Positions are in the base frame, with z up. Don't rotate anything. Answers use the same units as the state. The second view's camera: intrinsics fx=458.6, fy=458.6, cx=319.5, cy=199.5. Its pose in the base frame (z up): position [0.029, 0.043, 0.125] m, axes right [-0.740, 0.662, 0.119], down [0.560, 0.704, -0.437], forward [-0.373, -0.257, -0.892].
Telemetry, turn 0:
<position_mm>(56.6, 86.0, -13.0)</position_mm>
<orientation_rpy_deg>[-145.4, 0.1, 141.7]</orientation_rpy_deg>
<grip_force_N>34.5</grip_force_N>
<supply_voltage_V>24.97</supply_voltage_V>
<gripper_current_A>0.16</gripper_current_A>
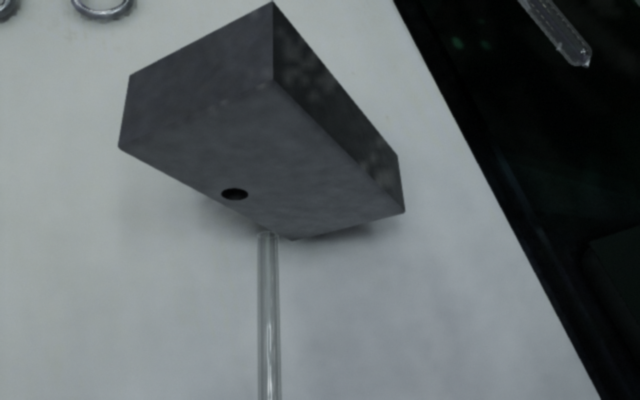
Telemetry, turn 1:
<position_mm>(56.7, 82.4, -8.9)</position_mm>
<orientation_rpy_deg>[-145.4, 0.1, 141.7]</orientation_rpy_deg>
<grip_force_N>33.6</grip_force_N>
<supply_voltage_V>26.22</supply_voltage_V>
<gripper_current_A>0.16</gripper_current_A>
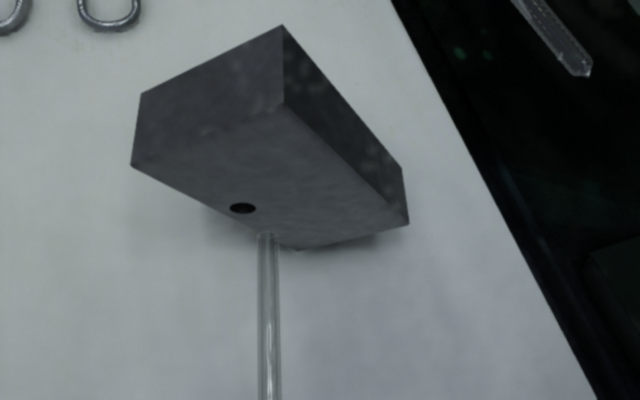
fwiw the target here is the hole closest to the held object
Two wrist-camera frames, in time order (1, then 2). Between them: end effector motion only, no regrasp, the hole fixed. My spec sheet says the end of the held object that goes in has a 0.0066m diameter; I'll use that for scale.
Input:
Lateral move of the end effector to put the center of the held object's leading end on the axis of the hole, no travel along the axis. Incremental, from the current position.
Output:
(6.0, -4.9, 2.7)

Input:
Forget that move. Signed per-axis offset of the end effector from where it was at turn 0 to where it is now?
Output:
(0.1, -3.6, 4.1)
